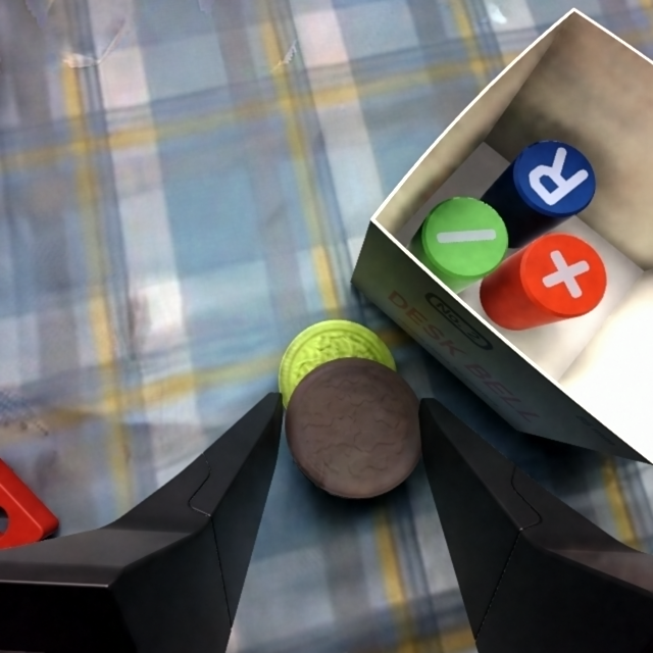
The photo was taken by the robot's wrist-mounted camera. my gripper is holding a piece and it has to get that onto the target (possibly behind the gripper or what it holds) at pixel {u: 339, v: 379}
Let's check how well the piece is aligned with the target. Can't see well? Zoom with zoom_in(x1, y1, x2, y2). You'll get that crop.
zoom_in(250, 270, 600, 620)
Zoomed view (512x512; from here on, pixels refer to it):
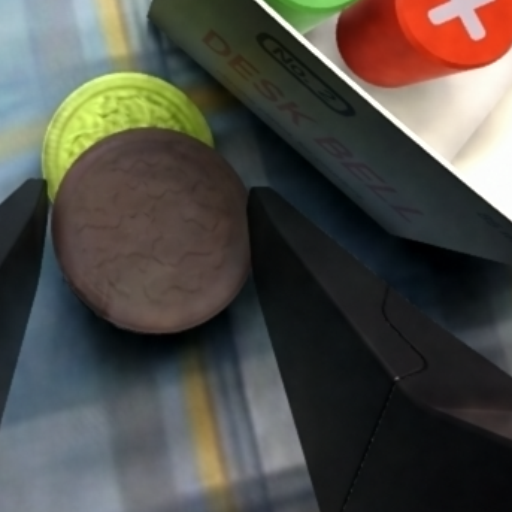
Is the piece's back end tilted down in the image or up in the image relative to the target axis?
up
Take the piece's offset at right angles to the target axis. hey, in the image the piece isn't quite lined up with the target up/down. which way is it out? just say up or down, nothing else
down
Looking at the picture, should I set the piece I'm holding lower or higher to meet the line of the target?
higher
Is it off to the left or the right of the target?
right
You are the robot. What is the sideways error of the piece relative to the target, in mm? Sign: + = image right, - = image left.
+4 mm
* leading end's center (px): (151, 226)
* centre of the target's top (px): (130, 159)
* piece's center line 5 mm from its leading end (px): (152, 220)
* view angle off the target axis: 4°
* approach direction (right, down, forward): [-0.02, 0.15, 0.99]
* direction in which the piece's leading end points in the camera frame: [0.01, 0.51, 0.86]
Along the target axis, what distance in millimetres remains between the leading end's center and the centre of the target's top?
Hard to tell from nearly end-on: about 7 to 21 mm. A look from the side would settle it.
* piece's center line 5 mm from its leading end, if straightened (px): (153, 229)
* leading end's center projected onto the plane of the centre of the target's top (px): (147, 220)
